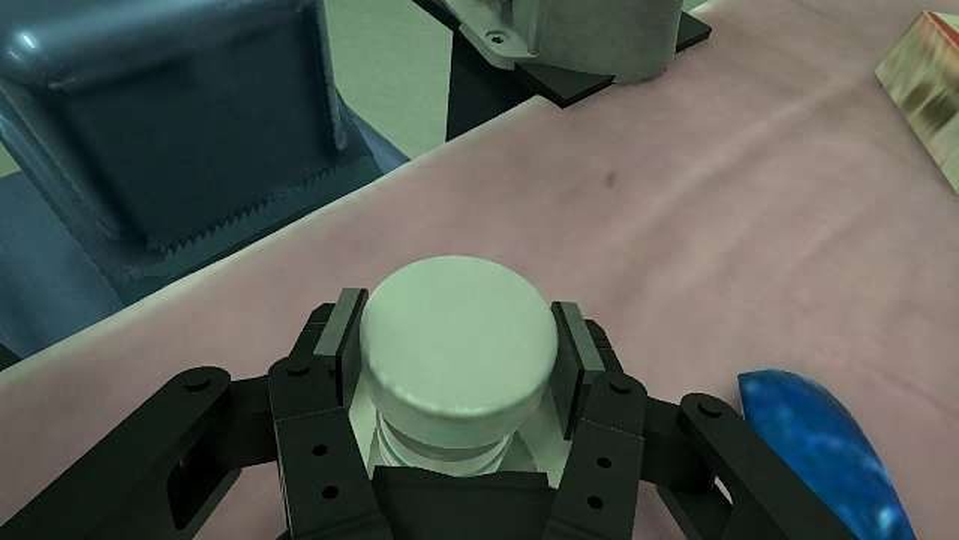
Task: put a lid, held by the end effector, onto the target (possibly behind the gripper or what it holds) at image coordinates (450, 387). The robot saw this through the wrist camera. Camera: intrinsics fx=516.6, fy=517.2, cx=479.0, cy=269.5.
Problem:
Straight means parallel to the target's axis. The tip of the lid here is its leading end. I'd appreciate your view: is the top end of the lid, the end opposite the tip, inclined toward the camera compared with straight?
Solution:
No
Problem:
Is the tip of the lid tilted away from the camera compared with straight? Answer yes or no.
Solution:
no
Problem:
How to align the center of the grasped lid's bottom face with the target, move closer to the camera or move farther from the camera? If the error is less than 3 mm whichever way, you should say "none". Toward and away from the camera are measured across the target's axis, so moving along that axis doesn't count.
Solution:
closer
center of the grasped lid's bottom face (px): [456, 361]
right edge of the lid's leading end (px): [546, 375]
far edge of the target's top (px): [460, 324]
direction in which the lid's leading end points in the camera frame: [-0.11, 0.69, 0.71]
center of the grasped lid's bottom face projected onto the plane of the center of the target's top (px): [453, 375]
